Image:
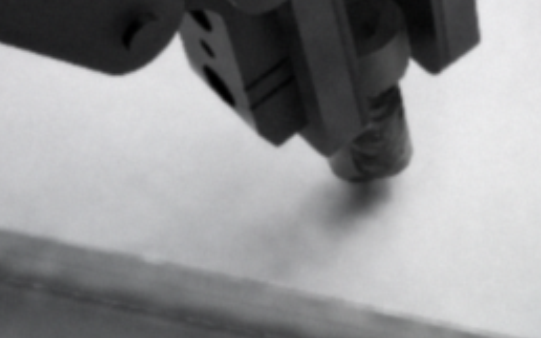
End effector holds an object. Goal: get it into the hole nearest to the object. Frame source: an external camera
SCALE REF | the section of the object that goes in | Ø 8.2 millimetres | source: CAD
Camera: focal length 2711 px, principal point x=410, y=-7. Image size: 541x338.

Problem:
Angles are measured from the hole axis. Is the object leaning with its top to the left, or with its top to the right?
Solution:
Top to the left

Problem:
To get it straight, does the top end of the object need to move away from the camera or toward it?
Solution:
Toward

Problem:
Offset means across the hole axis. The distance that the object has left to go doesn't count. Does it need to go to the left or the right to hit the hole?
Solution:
left

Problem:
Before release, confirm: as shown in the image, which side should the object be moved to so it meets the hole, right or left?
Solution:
Left

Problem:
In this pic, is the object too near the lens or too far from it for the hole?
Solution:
Too near
